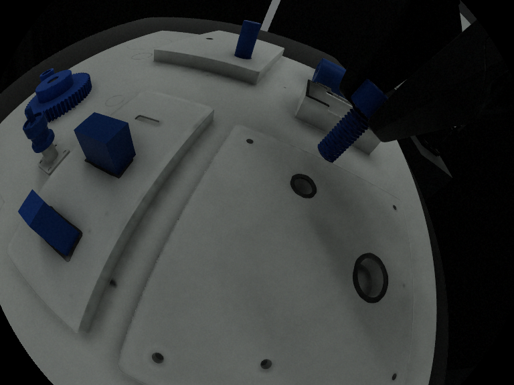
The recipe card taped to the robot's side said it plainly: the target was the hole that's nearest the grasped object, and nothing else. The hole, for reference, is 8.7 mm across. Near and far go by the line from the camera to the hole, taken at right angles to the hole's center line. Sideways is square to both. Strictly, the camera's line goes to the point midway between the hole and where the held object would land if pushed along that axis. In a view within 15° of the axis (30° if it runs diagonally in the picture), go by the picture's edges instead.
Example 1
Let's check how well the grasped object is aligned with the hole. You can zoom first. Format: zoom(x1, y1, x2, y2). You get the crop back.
zoom(230, 50, 410, 230)
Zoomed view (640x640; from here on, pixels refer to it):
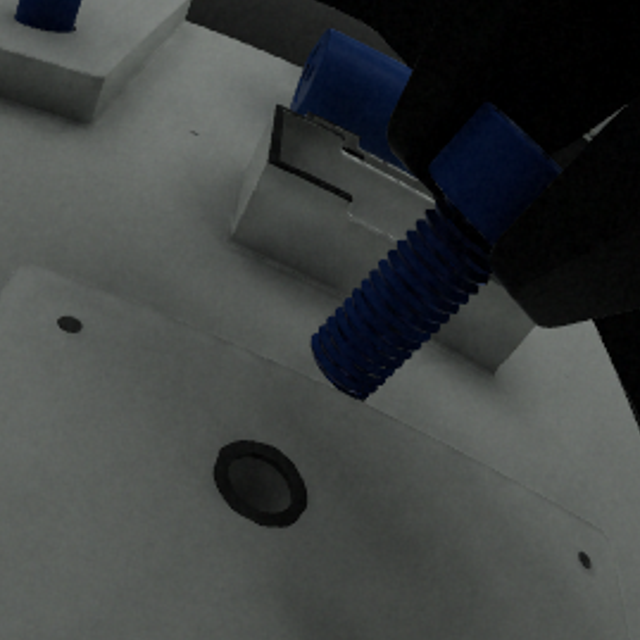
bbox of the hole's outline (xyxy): [229, 453, 293, 513]
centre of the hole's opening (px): (262, 482)
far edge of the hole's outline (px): (276, 462)

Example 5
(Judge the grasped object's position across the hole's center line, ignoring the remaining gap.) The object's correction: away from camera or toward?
Away from the camera.

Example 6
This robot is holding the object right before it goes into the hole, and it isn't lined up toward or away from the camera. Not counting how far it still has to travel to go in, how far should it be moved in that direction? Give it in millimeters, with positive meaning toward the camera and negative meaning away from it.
-2 mm
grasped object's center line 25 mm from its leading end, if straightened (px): (482, 158)
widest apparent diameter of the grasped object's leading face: 84 px
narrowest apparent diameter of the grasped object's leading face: 36 px

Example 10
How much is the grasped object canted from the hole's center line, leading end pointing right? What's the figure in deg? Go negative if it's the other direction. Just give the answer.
-8

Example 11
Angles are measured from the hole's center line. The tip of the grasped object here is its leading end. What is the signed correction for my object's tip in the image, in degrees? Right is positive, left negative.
8°
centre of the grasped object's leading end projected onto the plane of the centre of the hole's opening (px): (249, 490)
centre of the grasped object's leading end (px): (339, 367)
